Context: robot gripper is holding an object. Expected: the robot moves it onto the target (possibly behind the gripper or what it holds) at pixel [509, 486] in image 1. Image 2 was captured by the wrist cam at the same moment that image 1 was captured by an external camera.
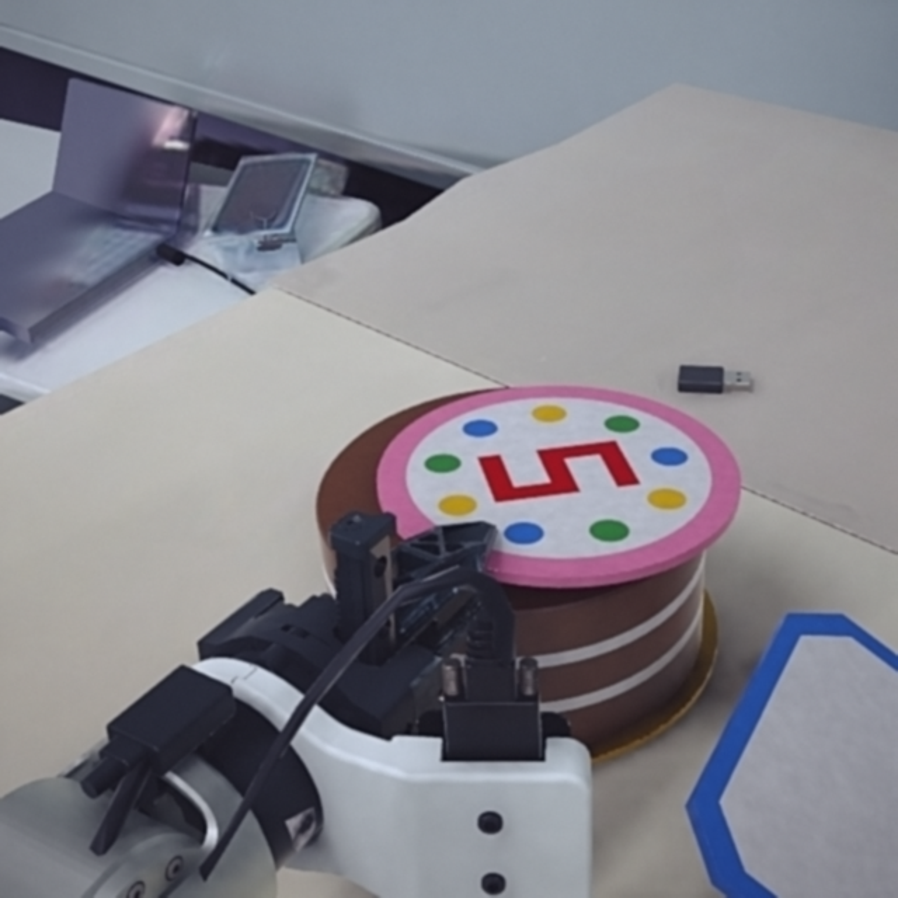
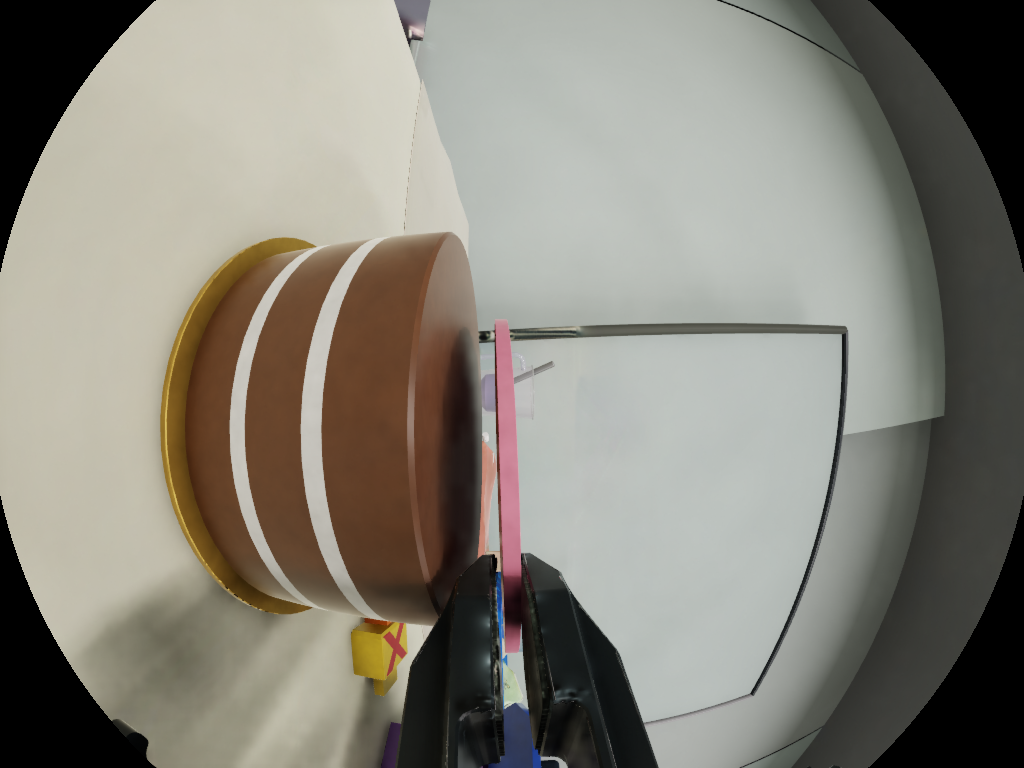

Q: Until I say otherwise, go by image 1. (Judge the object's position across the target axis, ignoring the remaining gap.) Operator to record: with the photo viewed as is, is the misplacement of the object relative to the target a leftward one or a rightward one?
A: Rightward

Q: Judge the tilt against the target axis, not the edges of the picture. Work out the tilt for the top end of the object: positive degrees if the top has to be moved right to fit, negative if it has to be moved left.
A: -2°

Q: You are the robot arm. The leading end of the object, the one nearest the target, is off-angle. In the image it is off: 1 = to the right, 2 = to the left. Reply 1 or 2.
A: 2

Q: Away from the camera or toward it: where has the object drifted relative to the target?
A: Toward it

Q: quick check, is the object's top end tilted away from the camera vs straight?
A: yes

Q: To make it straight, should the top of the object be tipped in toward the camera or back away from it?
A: It should be tipped 3 degrees in toward the camera.

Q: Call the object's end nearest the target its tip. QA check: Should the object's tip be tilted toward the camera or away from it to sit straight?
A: The tip should be tilted 3° away from the camera.
